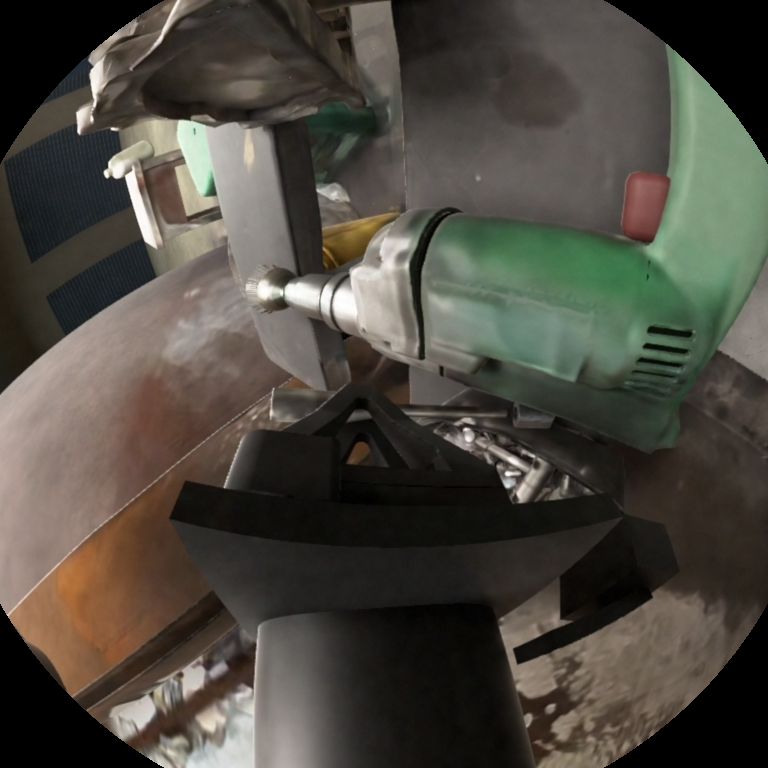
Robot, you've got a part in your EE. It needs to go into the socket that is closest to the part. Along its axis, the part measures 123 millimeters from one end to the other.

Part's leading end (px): (508, 412)
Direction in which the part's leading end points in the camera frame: [0.96, 0.06, 0.26]
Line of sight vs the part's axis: 51 deg
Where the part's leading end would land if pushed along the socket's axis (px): (515, 412)
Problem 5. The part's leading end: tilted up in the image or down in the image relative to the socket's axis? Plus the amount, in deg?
Up, 1 deg
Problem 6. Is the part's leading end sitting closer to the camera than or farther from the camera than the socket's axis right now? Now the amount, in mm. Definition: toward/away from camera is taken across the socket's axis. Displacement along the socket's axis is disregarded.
Can't tell exactly from this view: somewhere between 7.0 mm closer and 4.0 mm farther. I'd look again from closer, or from another side.
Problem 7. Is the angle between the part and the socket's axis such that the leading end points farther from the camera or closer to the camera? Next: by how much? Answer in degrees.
Farther, 26 deg
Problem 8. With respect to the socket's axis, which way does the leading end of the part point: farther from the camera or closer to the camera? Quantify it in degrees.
Farther, 26 deg
